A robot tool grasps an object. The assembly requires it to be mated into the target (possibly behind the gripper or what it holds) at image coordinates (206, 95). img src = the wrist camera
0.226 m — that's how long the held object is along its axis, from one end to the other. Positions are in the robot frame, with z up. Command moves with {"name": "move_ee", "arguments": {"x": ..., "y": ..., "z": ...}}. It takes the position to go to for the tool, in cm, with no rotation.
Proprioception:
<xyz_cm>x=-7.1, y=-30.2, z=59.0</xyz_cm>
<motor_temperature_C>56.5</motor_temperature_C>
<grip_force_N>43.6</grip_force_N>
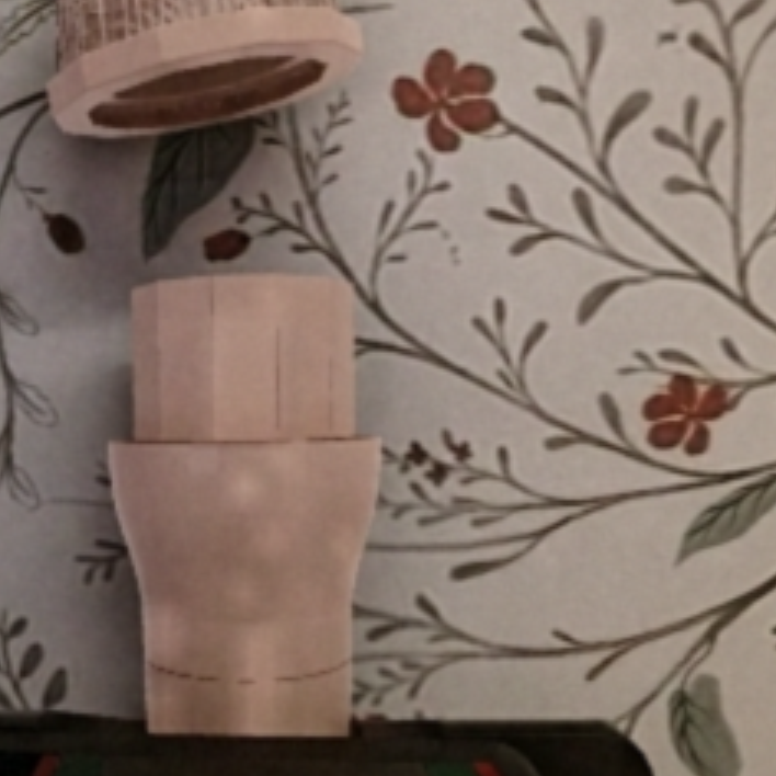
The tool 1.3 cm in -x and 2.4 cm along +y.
{"name": "move_ee", "arguments": {"x": -8.4, "y": -27.8, "z": 59.0}}
